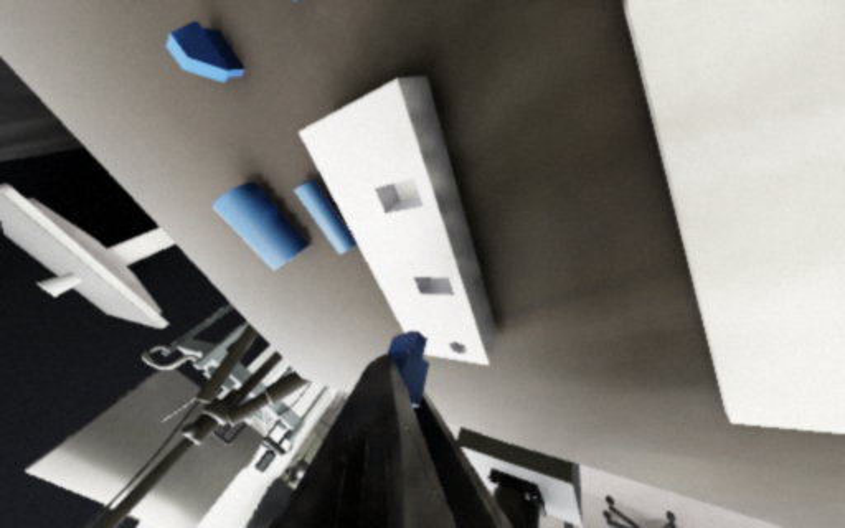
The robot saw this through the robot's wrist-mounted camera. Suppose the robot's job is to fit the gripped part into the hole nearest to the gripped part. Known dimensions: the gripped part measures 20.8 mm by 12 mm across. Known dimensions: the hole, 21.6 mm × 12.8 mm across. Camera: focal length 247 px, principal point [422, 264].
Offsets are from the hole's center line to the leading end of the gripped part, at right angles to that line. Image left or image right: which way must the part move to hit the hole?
Image left

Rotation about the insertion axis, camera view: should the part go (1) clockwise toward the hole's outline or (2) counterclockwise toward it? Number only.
1

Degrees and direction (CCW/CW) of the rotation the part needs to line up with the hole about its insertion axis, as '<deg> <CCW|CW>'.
21 CW

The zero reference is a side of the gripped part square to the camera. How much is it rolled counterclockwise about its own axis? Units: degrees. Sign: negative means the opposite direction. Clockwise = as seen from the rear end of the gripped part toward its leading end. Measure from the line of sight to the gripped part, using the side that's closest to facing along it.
-36

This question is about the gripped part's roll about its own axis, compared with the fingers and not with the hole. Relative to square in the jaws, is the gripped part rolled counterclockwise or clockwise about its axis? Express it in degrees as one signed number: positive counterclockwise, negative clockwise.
7

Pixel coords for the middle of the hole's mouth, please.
[433, 286]

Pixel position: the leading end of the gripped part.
[408, 338]

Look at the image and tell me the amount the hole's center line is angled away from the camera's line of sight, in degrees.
47

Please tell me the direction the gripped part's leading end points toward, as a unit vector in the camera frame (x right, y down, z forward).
[0.22, -0.65, 0.73]

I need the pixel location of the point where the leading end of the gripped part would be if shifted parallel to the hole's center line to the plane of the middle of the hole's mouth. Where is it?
[437, 287]

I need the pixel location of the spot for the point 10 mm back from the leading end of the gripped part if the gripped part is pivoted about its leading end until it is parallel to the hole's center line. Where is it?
[397, 357]

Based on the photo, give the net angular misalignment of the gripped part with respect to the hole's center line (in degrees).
11
